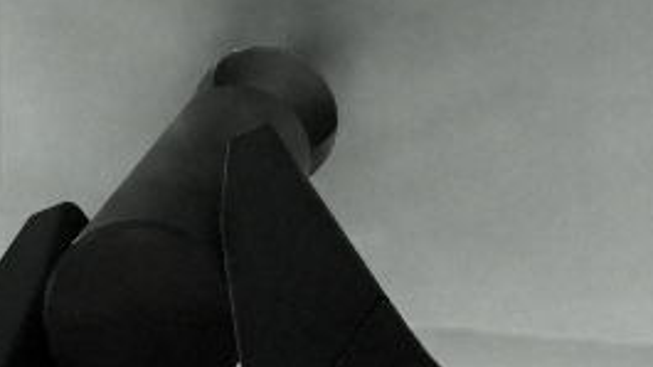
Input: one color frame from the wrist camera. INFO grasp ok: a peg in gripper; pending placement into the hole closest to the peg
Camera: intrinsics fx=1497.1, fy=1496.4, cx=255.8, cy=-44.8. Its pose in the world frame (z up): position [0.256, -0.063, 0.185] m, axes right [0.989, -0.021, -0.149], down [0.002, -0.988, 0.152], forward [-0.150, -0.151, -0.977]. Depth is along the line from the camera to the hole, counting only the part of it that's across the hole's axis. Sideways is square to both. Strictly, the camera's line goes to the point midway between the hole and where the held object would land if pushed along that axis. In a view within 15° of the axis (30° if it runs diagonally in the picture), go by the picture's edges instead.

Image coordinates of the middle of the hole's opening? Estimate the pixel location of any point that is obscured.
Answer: (264, 118)

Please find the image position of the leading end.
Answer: (238, 155)

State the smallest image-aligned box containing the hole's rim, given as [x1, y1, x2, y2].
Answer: [191, 46, 336, 188]

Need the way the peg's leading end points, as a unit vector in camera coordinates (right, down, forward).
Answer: [0.14, -0.13, 0.98]

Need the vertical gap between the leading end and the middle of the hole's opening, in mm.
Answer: 9.2 mm

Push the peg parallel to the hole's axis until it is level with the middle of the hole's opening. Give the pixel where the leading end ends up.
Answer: (251, 133)

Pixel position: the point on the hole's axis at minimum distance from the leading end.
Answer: (252, 140)

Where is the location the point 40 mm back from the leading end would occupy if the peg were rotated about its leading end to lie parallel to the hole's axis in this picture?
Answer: (161, 292)

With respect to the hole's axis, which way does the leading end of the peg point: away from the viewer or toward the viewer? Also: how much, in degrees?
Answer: away, 1°

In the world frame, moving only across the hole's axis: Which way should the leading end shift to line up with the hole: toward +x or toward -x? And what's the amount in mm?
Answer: +x, 1.5 mm

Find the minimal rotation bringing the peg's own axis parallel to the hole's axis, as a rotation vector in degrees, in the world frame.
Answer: [1, -1, 0]

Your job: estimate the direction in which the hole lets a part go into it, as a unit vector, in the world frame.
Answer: [0.00, 0.00, -1.00]

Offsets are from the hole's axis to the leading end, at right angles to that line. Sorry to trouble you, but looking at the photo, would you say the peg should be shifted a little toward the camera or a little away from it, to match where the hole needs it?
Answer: toward

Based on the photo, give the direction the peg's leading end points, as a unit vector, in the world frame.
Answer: [-0.01, -0.02, -1.00]
